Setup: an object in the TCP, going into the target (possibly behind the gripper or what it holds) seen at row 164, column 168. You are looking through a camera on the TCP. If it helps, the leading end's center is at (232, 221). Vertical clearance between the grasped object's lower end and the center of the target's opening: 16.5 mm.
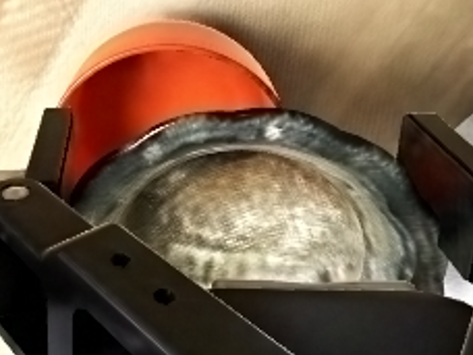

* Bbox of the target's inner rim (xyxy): [49, 51, 290, 265]
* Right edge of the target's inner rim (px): (292, 159)
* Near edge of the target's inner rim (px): (159, 50)
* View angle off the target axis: 28.6°
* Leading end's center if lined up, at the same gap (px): (167, 194)
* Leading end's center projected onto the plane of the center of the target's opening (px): (227, 190)
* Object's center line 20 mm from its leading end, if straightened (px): (238, 268)
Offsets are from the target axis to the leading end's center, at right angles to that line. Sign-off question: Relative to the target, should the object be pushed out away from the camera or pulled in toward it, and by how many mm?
In toward the camera, 9.3 mm
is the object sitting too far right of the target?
yes
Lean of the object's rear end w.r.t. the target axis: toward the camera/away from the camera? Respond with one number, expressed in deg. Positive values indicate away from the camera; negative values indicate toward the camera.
0.3
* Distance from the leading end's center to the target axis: 19.2 mm
